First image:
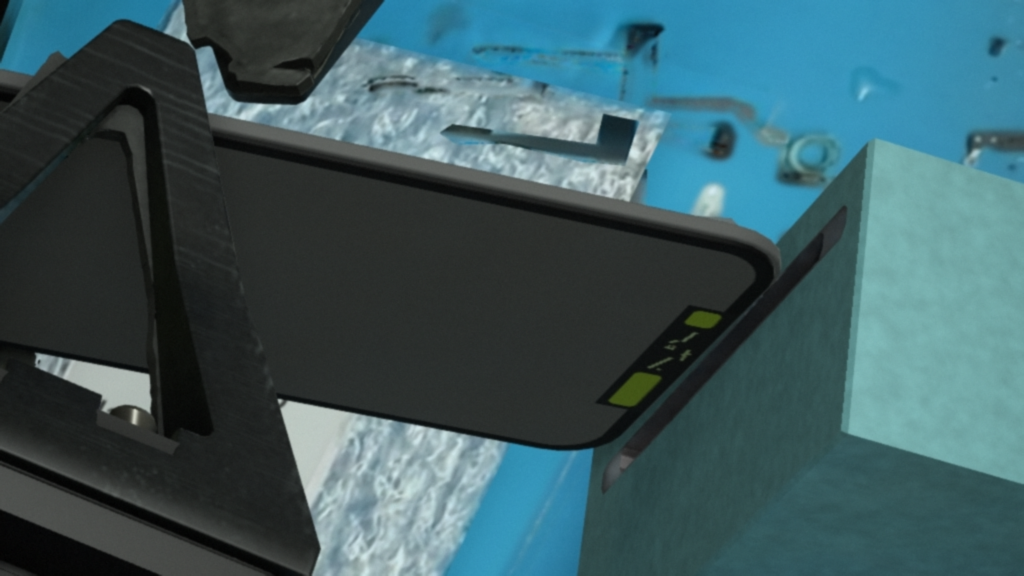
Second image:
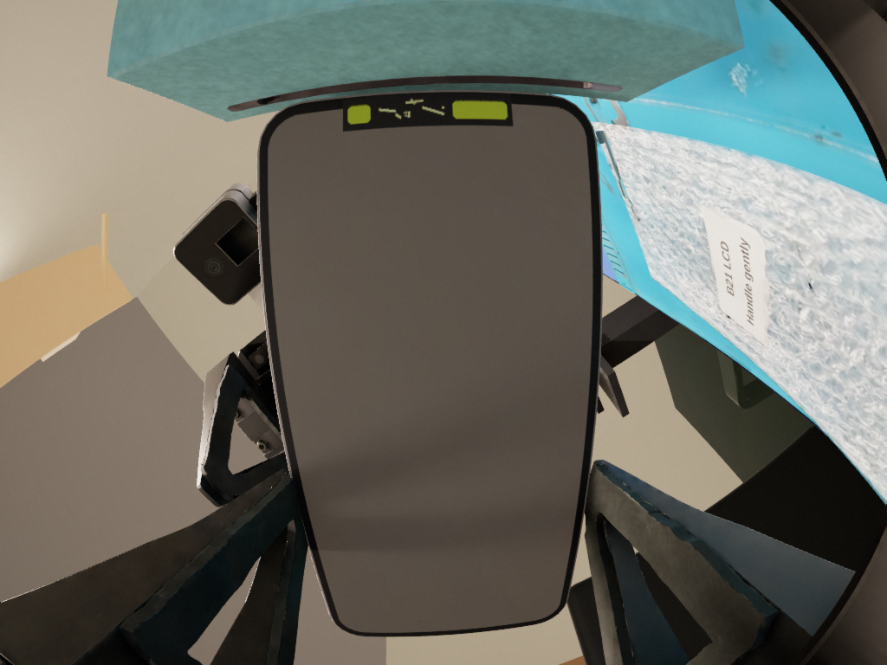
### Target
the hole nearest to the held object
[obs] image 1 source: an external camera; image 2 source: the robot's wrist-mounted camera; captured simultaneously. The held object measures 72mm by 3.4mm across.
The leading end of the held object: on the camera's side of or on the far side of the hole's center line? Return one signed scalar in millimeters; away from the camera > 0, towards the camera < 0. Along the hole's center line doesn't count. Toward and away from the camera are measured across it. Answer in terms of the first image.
+0.2
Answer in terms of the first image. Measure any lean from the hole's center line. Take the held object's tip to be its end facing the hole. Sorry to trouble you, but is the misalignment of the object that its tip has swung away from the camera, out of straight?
Yes
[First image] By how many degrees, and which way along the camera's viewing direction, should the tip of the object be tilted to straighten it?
4° toward the camera
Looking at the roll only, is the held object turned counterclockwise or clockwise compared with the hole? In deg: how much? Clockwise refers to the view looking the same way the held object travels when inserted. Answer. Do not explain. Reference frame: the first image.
Clockwise, 1°
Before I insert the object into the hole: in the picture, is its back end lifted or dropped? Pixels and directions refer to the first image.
Dropped
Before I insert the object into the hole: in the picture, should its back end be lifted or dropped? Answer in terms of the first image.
Lifted
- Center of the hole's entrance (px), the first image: (716, 358)
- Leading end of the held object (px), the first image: (697, 355)
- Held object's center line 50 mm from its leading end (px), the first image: (354, 286)
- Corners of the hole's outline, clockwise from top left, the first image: (824, 228), (821, 256), (618, 475), (621, 450)
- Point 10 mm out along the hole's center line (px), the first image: (649, 339)
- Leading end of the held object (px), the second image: (426, 91)
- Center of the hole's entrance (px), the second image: (424, 80)
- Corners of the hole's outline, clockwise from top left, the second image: (254, 100), (595, 83), (588, 88), (261, 105)
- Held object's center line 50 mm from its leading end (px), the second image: (436, 330)
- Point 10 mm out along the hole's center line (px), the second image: (427, 124)
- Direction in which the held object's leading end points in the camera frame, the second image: [-0.04, -0.98, -0.19]
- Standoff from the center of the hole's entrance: 2.6 mm
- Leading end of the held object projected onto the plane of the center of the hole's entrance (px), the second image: (426, 80)
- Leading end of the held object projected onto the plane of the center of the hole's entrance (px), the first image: (715, 360)
